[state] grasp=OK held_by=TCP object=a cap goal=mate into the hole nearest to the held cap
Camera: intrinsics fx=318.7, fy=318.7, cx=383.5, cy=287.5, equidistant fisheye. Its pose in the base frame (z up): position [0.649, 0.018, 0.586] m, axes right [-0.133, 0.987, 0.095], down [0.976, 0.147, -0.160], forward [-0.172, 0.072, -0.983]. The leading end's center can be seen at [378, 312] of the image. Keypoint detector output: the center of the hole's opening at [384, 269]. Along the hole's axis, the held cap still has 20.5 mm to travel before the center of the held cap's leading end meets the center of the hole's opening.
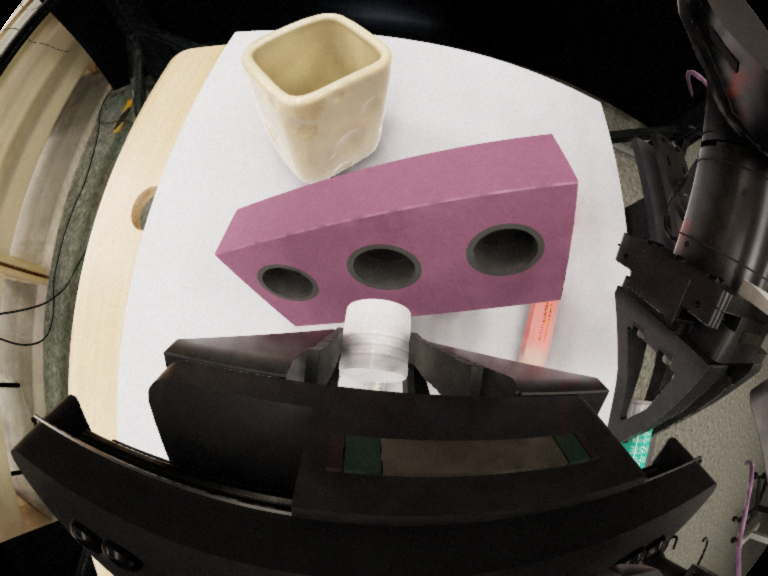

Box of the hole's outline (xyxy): [353, 248, 415, 286]
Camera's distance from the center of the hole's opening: 13.4 cm
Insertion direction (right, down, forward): [0.09, -0.83, 0.55]
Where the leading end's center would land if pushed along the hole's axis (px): [383, 270]

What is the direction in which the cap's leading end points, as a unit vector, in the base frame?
[-0.95, -0.01, -0.30]

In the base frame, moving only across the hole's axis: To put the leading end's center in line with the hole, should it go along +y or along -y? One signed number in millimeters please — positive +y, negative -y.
0.1

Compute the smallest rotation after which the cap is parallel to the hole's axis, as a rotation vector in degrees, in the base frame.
[0, -6, -1]

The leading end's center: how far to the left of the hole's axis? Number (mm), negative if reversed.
0.2

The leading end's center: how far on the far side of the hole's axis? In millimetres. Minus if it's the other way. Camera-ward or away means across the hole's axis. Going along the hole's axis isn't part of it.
0.8

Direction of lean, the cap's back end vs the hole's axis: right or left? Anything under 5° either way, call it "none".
none

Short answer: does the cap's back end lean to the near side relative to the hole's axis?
No

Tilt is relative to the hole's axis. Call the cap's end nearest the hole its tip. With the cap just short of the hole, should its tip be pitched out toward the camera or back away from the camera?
Back away from the camera
